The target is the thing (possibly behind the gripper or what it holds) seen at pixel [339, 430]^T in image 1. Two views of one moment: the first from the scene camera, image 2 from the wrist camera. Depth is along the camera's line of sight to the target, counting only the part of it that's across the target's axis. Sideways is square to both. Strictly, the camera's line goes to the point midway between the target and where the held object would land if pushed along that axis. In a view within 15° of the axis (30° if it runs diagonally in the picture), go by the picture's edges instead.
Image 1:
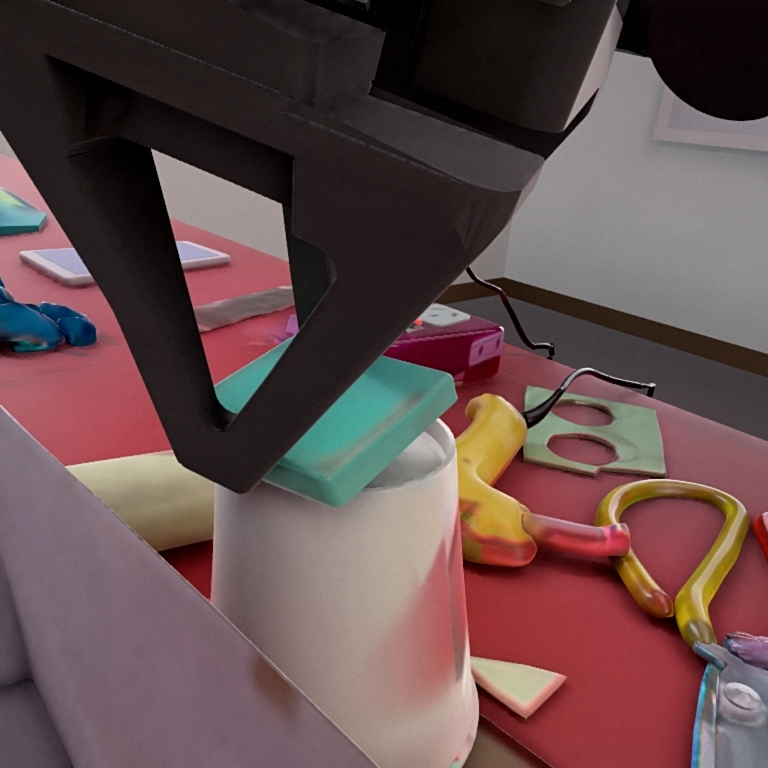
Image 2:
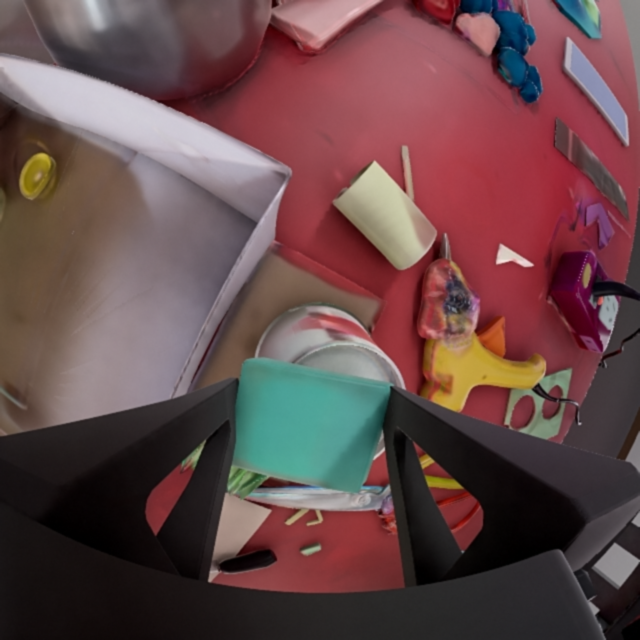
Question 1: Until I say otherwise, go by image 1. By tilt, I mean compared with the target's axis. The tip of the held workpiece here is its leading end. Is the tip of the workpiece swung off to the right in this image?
Yes.

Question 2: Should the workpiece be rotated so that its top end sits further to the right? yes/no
yes

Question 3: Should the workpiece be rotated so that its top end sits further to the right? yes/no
yes

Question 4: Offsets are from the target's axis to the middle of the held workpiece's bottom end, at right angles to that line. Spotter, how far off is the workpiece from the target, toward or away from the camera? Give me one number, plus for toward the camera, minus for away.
+10.5 mm

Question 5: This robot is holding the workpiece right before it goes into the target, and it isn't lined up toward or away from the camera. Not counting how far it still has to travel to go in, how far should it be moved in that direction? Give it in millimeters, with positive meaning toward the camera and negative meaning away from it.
-10.5 mm

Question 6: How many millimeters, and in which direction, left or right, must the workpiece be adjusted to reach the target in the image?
3.0 mm, right

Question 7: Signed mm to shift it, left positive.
-3.0 mm

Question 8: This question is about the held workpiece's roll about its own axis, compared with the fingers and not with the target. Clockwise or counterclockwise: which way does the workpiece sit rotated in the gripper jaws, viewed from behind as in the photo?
Clockwise

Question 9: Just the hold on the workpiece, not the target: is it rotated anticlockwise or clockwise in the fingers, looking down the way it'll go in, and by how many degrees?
Clockwise, 9°

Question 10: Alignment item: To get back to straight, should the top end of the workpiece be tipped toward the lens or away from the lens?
The top end should be tipped 9° away from the lens.

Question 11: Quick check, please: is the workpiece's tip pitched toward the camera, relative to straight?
No

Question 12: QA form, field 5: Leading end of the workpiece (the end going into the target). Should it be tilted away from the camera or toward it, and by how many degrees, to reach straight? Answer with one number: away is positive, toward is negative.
-9°
